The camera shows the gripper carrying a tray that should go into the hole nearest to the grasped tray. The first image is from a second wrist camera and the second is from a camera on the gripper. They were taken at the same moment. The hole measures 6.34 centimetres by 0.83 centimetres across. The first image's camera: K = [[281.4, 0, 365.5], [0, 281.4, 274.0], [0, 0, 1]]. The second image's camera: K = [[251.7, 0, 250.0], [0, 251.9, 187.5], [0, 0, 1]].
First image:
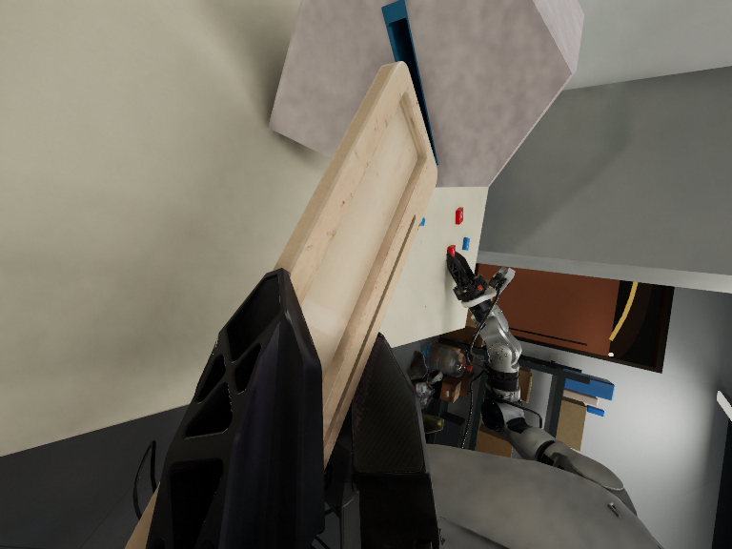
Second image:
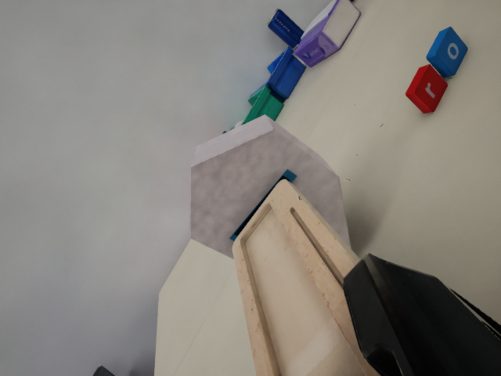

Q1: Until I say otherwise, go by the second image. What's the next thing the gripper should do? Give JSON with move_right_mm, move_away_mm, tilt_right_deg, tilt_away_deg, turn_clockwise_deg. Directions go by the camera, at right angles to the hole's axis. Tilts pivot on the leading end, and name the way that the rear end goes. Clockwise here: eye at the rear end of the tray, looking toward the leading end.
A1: {"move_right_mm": 1.5, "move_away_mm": 6.1, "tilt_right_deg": -7, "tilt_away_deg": 2, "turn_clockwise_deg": 0}
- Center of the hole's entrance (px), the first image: (415, 101)
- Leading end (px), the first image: (417, 126)
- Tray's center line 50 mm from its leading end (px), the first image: (377, 217)
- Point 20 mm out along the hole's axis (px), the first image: (401, 127)
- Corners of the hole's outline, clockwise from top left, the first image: (387, 24), (406, 17), (435, 157), (421, 158)
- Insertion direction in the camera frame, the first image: [0.38, -0.84, 0.40]
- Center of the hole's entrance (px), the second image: (261, 209)
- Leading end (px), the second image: (260, 214)
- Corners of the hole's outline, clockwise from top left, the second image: (283, 175), (291, 181), (242, 238), (233, 234)
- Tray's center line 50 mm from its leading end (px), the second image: (280, 260)
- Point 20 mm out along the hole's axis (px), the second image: (264, 224)
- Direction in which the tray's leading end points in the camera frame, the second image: [-0.18, -0.40, 0.90]
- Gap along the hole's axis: 15.7 mm
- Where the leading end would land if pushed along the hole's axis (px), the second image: (258, 202)
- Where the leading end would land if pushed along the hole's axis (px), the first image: (427, 106)
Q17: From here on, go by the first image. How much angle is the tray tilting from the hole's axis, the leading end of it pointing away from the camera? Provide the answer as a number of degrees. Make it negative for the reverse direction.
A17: -8
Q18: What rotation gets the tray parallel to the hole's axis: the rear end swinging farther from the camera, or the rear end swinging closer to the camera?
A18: Closer
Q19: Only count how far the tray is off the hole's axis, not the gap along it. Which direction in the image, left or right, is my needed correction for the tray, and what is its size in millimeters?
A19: Left, 6.2 mm
